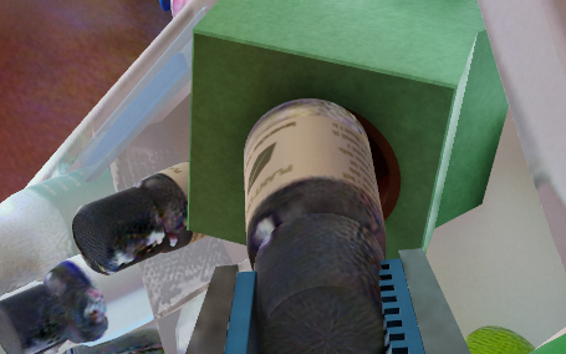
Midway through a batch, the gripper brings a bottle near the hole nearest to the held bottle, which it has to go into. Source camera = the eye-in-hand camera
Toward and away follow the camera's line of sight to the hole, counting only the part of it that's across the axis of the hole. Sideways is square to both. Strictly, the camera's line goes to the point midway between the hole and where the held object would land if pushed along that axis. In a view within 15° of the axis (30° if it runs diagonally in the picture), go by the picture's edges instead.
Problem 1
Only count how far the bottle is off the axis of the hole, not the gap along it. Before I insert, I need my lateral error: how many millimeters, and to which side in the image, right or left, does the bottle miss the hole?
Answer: 4 mm, left

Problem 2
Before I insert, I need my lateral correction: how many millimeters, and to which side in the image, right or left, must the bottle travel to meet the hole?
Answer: 4 mm, right

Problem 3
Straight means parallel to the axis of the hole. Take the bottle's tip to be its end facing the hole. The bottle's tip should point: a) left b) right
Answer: b

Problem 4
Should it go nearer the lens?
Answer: No

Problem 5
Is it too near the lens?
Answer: Yes

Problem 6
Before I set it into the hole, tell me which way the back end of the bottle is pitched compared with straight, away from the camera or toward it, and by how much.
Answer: Toward the camera by 11.7°

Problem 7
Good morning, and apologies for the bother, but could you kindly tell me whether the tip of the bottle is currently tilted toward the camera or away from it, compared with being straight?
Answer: Away
